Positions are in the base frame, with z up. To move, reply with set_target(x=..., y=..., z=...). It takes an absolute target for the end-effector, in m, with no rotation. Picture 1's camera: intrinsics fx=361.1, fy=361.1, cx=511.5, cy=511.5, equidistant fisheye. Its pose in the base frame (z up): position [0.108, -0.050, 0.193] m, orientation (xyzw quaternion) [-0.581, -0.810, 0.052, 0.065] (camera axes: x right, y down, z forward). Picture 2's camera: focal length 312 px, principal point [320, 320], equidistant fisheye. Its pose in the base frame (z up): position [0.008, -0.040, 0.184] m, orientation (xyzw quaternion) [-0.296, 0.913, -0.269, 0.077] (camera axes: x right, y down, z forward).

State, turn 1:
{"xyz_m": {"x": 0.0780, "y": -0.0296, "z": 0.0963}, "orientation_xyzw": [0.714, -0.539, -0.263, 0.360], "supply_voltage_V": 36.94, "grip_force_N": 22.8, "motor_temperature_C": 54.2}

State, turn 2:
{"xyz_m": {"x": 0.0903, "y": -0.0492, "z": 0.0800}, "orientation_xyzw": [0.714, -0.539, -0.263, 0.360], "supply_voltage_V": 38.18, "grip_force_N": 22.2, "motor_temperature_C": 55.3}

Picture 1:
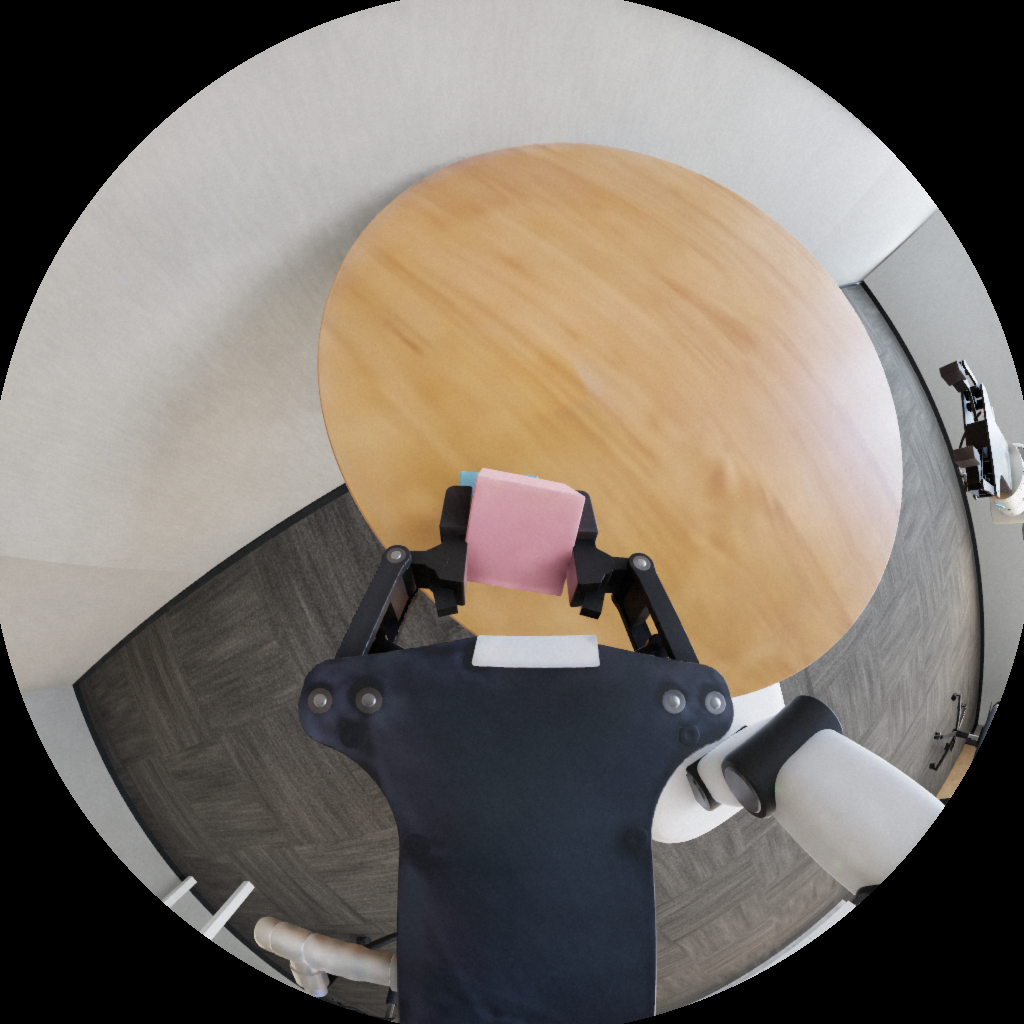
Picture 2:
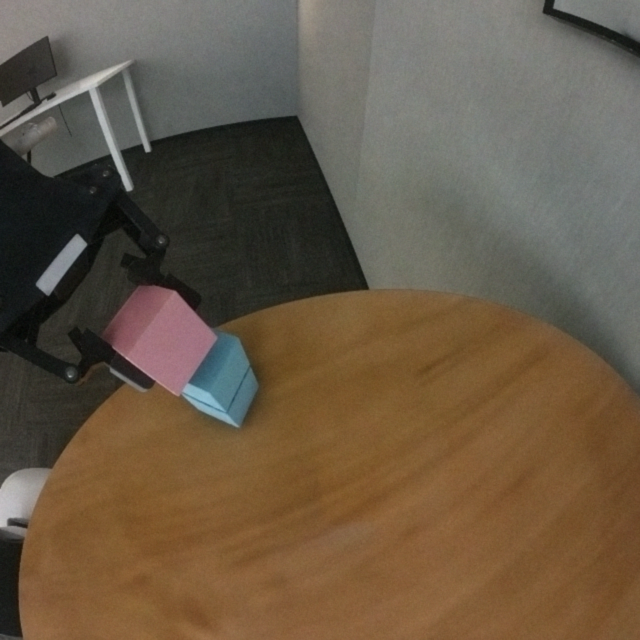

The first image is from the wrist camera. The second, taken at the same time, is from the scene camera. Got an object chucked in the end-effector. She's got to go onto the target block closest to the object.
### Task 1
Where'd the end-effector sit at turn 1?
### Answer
{"x": 0.0780, "y": -0.0296, "z": 0.0963}

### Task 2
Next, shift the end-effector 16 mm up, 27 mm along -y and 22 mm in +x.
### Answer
set_target(x=0.1123, y=-0.0762, z=0.0960)
